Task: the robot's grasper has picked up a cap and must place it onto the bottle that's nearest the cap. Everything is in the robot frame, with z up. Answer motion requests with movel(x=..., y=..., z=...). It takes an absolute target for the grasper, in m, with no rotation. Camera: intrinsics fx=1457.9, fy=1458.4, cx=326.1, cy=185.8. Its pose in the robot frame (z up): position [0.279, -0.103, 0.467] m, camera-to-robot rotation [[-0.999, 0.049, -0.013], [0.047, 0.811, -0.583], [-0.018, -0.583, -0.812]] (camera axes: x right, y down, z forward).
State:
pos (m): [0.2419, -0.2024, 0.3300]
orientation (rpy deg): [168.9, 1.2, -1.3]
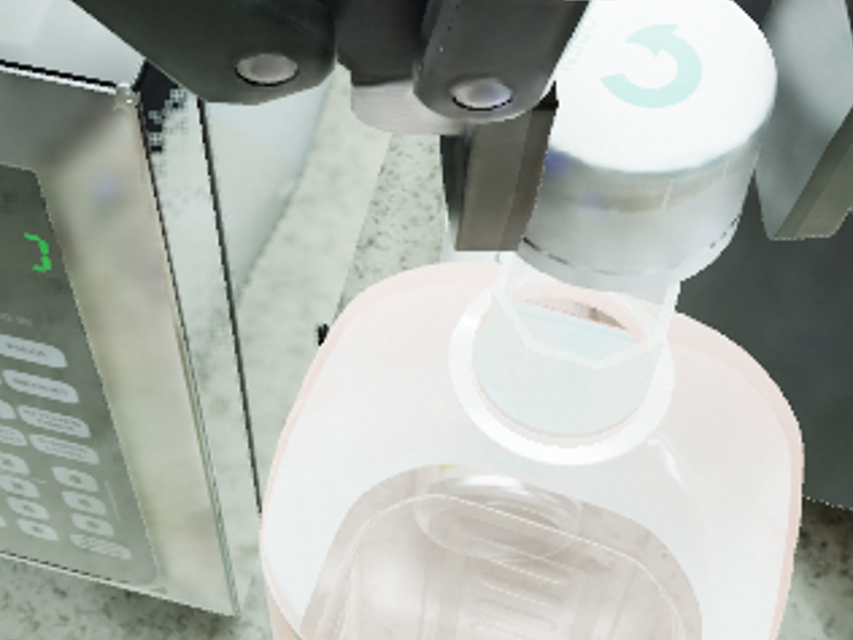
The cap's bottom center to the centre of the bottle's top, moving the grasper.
movel(x=0.2410, y=-0.2038, z=0.3045)
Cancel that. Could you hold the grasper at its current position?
movel(x=0.2419, y=-0.2024, z=0.3300)
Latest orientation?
[168.9, 1.2, -1.3]
